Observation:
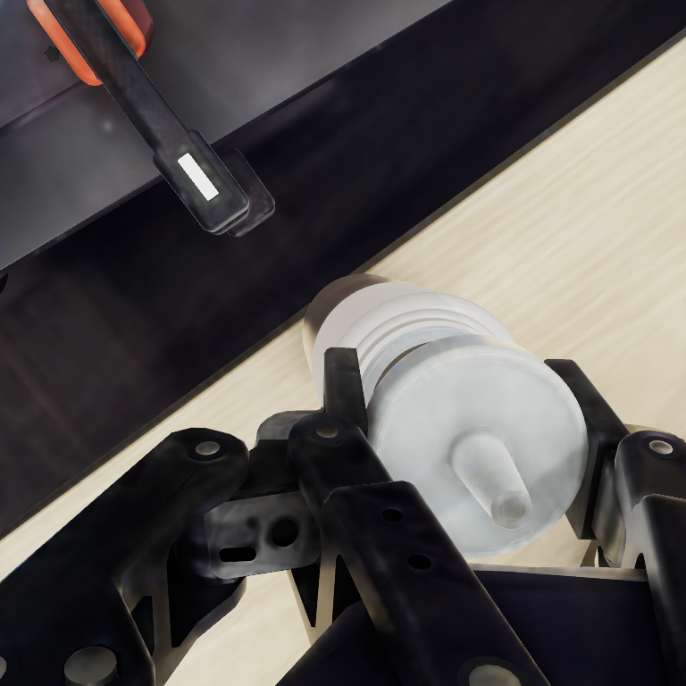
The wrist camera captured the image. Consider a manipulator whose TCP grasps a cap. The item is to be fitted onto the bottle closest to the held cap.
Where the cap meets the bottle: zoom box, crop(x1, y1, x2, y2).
crop(320, 280, 680, 640)
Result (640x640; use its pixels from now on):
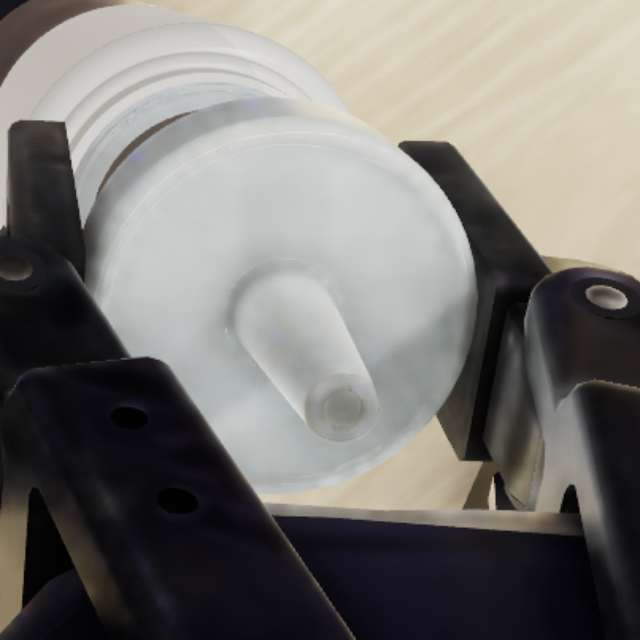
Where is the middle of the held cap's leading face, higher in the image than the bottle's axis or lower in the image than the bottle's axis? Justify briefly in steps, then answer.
Leading end at (261, 280), bottle at (215, 233)
Gap along the axis ≈ 18.2 mm
Pushed straight on, it lands at (224, 243)
Its miss has a component of 9.7 px down in the image
Scale that way ≈ 8.22 px/mm
Offset = 9.7 / 8.22 = 1.2 mm
So: lower
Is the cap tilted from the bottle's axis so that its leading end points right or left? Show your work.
Leading end at (261, 280)
30 mm back along its center line: (332, 390)
If it were straight, that would be at (347, 366)
The difference has a component of 13.5 px left
At about 11.52 px/mm, that's 13.5 / 11.52 = 1.2 mm
Its rear end leans asin(1.2 / 30) = 2° that way, so its leading end points right
So: right
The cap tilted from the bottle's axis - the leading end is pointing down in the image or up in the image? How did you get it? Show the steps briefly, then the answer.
Leading end at (261, 280)
30 mm back along its center line: (332, 390)
If it were straight, that would be at (347, 366)
The difference has a component of 24.1 px down in the image
At about 11.37 px/mm, that's 24.1 / 11.37 = 2.1 mm
Its rear end leans asin(2.1 / 30) = 4° that way, so its leading end points up in the image
So: up
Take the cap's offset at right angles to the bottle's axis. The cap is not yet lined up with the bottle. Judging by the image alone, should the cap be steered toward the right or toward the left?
Toward the left
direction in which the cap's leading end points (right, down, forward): [-0.05, -0.19, 0.98]
